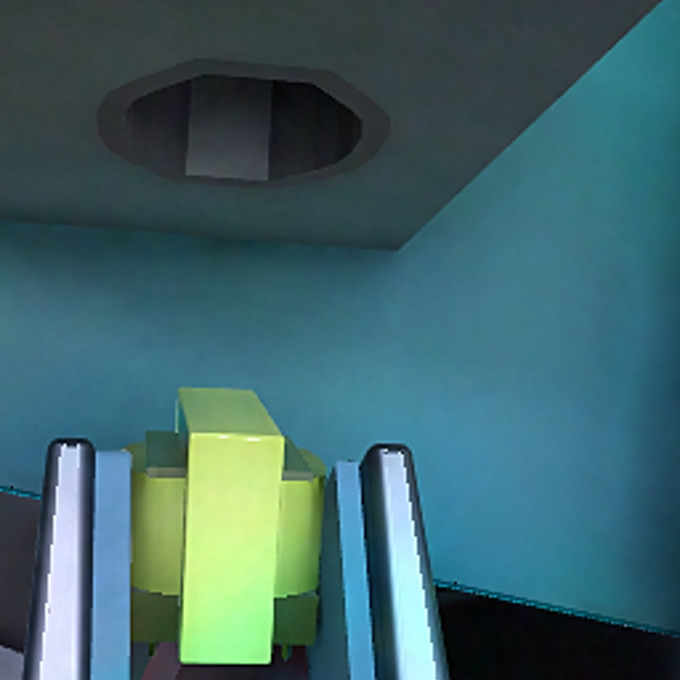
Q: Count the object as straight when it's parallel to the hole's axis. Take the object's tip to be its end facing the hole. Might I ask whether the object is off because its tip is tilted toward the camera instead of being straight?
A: Yes

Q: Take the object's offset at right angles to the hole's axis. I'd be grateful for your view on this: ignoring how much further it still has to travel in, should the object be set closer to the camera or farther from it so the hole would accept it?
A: farther
